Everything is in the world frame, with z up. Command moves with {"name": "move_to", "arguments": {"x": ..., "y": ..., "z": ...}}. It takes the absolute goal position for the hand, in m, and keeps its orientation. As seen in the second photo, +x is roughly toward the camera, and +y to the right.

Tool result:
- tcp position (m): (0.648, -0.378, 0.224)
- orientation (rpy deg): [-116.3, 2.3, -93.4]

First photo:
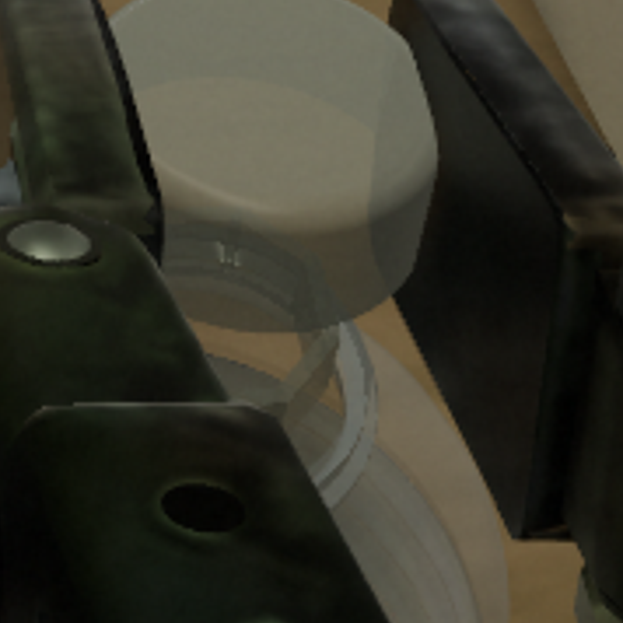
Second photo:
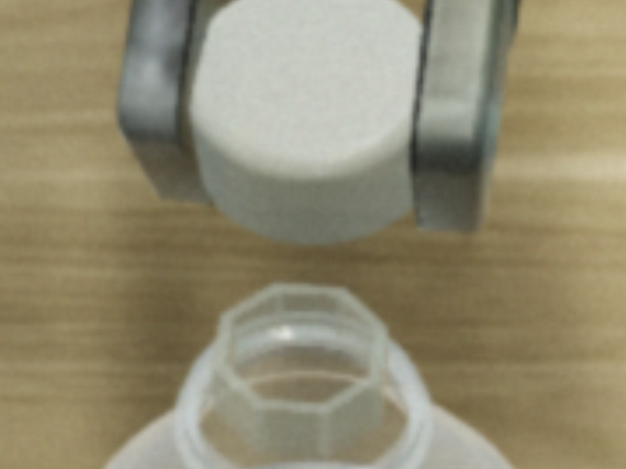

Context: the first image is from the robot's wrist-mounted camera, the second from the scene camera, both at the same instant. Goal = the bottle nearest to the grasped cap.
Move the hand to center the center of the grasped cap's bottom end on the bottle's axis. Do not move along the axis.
{"name": "move_to", "arguments": {"x": 0.654, "y": -0.380, "z": 0.224}}
